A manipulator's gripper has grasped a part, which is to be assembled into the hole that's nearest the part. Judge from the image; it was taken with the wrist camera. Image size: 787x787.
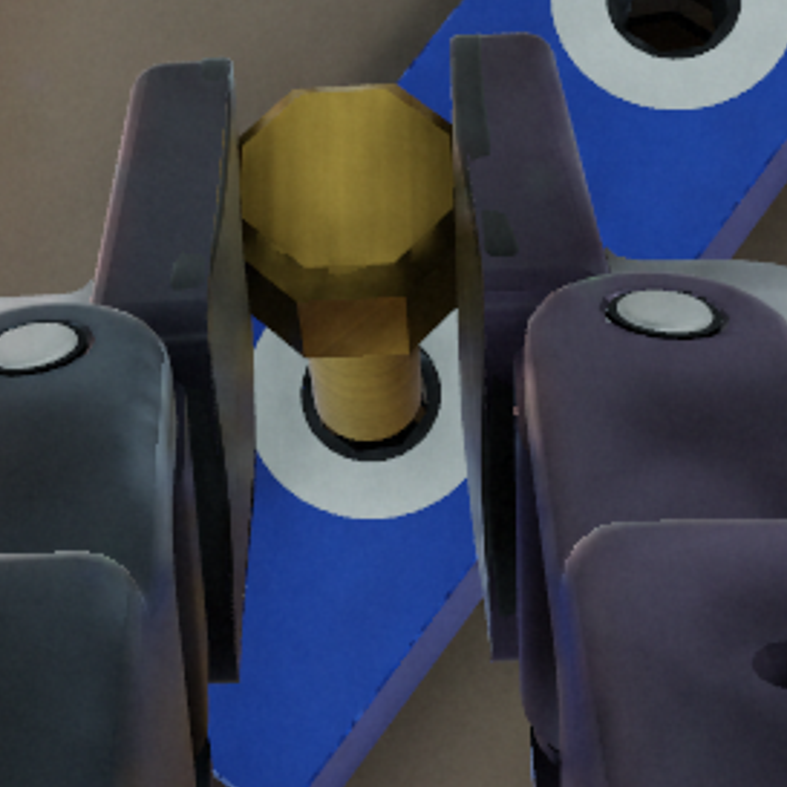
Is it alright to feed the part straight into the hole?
No. Tilt the part's tail end 12.3° down in the image, pivoting on its bottom. Move the part 5.1 mm up in the image. Then guide it straight in.
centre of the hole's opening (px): [370, 393]
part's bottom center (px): [368, 404]
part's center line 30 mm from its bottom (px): [346, 183]
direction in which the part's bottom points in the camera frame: [0.10, 0.52, 0.85]
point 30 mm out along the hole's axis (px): [351, 276]
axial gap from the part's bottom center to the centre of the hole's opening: 15.2 mm
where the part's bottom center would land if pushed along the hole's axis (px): [376, 453]
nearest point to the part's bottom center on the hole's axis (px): [361, 339]
